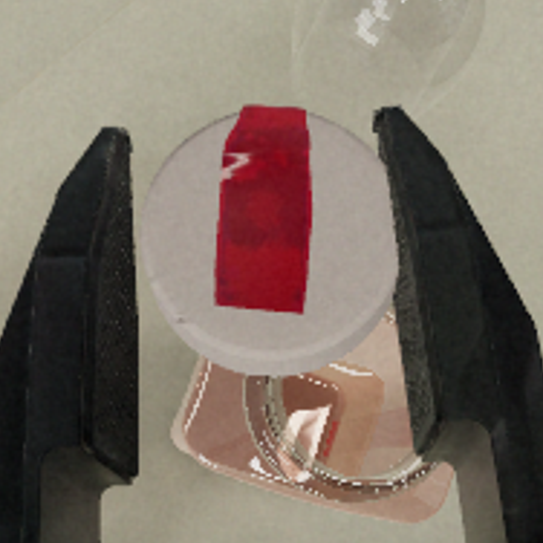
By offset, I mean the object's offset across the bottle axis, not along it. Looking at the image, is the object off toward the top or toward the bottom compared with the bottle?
It's off toward the top of the image.

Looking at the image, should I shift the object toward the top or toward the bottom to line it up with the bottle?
Shift it toward the bottom of the image.

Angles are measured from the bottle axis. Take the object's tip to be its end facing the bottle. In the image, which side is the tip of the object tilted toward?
Right

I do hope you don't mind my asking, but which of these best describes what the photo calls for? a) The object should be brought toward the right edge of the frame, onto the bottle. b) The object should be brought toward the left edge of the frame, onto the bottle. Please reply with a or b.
a

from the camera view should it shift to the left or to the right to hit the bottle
to the right

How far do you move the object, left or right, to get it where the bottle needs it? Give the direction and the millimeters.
18.9 mm right
